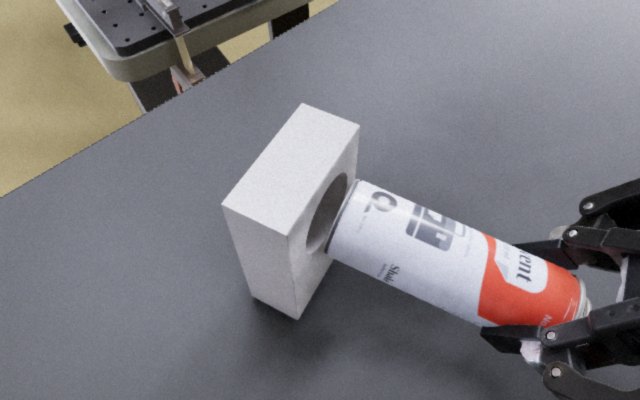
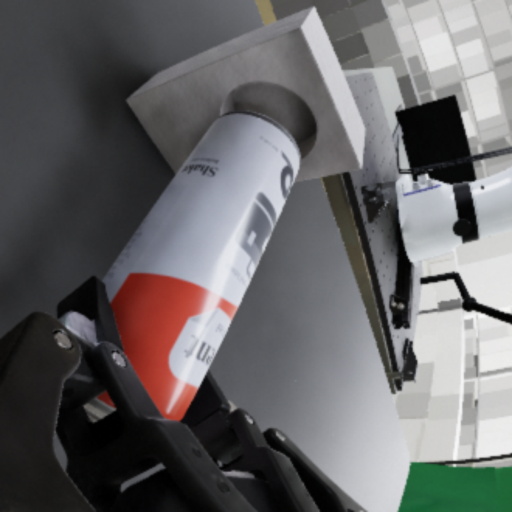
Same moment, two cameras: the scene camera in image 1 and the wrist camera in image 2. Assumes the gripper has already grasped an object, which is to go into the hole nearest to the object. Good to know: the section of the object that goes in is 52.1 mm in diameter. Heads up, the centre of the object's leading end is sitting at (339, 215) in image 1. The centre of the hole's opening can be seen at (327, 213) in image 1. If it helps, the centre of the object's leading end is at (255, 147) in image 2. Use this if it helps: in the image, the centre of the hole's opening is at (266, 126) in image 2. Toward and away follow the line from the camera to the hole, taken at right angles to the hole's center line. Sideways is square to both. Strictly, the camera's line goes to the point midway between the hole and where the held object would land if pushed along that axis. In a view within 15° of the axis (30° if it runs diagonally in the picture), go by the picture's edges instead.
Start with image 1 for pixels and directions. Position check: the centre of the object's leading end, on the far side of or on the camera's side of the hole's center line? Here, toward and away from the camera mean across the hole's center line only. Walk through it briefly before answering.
Image 1: leading end at (339, 215), hole at (327, 213)
Image 2: leading end at (255, 147), hole at (266, 126)
Let g be the gap along the axis, d the offset away from image 1's camera, and s the offset downward in image 1
s ≈ -2.0 mm
In image 1 it looks 7.6 mm out along the axis: 0.97 g + 0.25 d = 7.6
In image 2 it looks 12.7 mm out along the axis: 0.62 g + 0.77 d - 0.16 s = 12.7
Solving: g = 4.7 mm, d = 12.3 mm
Answer: Far side

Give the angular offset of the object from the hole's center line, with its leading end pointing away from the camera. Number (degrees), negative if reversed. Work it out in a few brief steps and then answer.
If it were straight, the object would be seen about 77° from end-on
It's seen about 86° from end-on
Its rear end leans 86 - 77 = 9° away from the camera, so its leading end points towards the camera
Answer: -9

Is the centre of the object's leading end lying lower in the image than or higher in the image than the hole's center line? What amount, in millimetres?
Higher, 2.0 mm
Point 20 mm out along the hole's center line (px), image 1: (357, 227)
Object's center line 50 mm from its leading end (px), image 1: (413, 249)
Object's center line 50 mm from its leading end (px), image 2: (214, 220)
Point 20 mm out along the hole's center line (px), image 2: (255, 149)
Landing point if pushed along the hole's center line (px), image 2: (258, 142)
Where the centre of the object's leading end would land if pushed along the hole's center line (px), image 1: (333, 212)

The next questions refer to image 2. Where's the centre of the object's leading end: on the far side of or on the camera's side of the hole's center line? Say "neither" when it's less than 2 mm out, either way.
Far side

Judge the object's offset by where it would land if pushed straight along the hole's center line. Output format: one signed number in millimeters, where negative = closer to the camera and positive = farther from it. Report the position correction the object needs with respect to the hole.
-12.4
